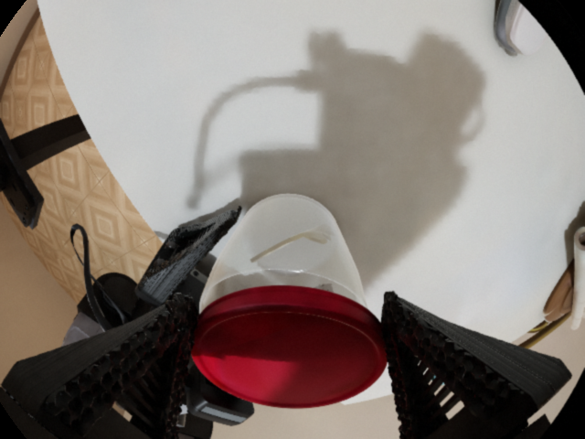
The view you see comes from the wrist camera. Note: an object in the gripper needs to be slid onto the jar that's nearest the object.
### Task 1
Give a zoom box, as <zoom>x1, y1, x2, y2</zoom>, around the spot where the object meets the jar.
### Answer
<zoom>140, 89, 490, 439</zoom>
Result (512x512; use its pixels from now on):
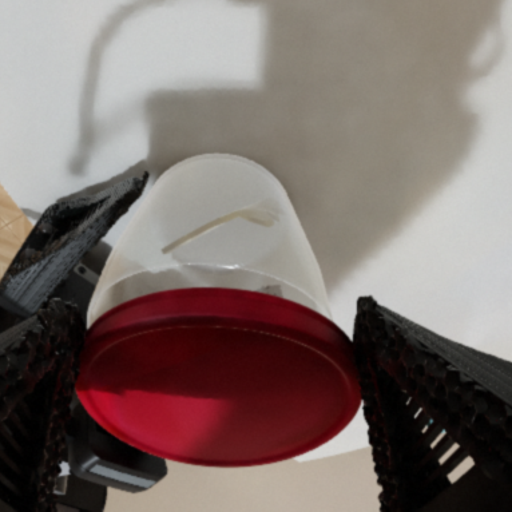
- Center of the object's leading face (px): (217, 393)
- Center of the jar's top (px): (208, 351)
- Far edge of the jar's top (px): (206, 401)
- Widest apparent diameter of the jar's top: 248 px
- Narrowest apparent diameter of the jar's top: 137 px
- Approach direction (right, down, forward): [0.03, -0.52, 0.86]
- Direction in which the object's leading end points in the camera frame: [0.05, -0.39, 0.92]
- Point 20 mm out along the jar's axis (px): (204, 400)
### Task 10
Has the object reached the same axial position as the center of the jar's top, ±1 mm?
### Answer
No
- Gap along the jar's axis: 15 mm
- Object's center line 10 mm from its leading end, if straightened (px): (216, 418)
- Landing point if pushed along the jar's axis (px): (219, 358)
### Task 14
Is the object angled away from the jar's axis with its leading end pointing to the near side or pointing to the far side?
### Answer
Far side
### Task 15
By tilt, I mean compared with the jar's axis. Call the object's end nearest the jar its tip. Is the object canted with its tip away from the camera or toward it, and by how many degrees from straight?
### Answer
Tip away from the camera, 8°
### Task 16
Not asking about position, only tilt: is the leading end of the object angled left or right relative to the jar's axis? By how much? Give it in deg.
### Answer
Right, 1°
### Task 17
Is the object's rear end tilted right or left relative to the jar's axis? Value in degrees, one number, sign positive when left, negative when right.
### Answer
+1
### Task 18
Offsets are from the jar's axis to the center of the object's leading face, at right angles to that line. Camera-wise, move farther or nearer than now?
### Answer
Nearer
